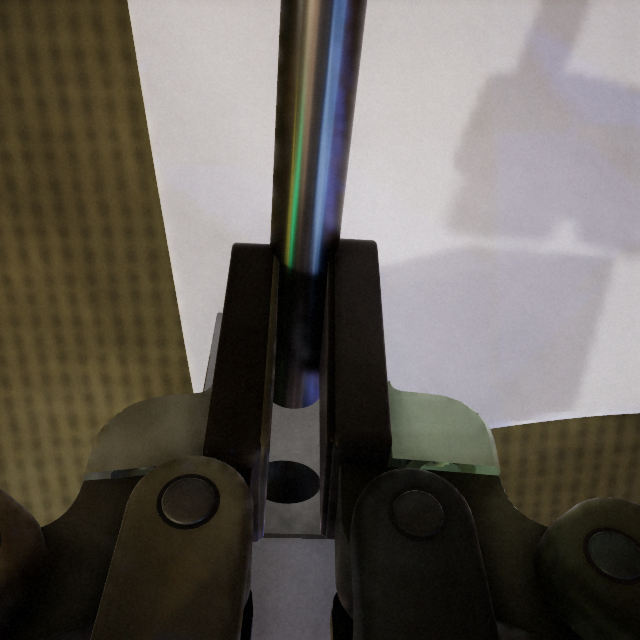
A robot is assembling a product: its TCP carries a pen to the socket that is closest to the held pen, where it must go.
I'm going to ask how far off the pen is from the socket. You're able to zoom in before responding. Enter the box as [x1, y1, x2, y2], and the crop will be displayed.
[90, 180, 420, 510]
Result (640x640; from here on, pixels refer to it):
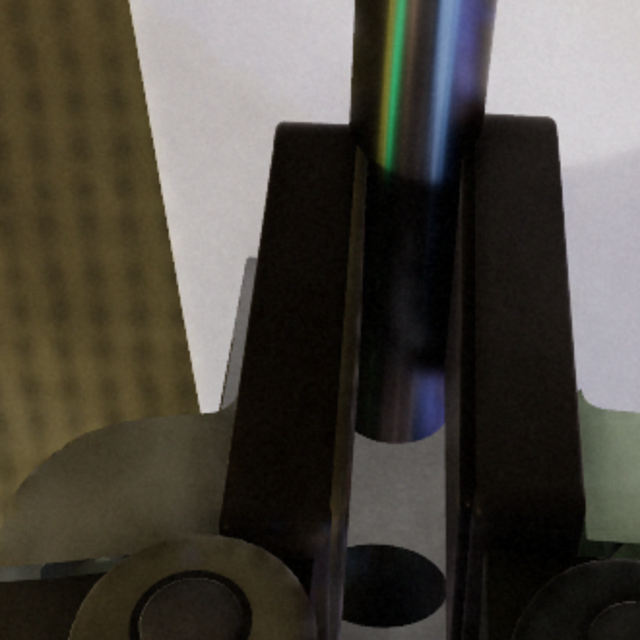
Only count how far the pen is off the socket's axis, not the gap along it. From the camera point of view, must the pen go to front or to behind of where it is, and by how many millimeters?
To front, 3.5 mm
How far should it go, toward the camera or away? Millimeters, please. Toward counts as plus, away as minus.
+3.5 mm
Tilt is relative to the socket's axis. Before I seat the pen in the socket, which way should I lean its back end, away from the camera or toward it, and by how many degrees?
Away from the camera, by 15.5 degrees.
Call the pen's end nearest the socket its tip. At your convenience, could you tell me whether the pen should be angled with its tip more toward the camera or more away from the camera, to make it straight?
Toward
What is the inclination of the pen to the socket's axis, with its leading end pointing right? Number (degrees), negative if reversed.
0.0
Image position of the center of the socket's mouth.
[378, 583]
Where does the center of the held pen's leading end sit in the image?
[393, 409]
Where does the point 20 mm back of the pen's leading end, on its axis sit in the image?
[408, 220]
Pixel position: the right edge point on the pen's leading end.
[449, 413]
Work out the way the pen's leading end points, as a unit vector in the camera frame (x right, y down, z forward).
[-0.08, 0.78, 0.62]
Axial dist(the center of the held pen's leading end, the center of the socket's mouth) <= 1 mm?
no
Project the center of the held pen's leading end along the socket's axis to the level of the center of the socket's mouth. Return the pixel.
[381, 560]
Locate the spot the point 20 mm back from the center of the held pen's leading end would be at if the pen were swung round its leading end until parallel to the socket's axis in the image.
[411, 187]
